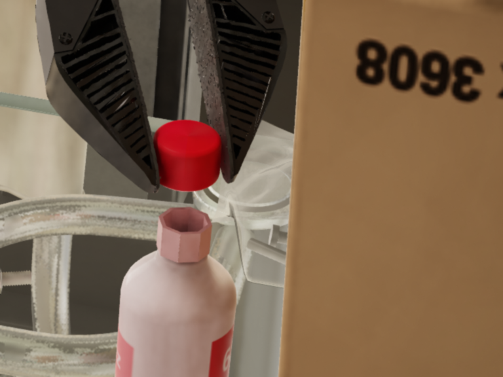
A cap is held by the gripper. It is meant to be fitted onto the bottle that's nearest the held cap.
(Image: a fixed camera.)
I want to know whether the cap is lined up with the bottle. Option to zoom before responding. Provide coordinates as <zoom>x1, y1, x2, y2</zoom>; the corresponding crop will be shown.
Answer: <zoom>90, 100, 260, 270</zoom>
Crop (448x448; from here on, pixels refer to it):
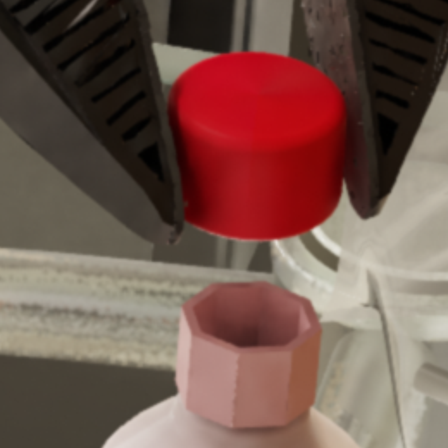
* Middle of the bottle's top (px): [252, 316]
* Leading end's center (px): [249, 194]
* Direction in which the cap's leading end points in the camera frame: [-0.09, 0.82, 0.57]
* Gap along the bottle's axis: 17 mm
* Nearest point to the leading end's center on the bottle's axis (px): [261, 205]
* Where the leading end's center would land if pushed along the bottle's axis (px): [241, 304]
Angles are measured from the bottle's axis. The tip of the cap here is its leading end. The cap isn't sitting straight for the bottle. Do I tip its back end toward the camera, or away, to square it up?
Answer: Away
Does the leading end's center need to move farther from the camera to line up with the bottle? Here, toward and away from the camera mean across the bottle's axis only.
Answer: No
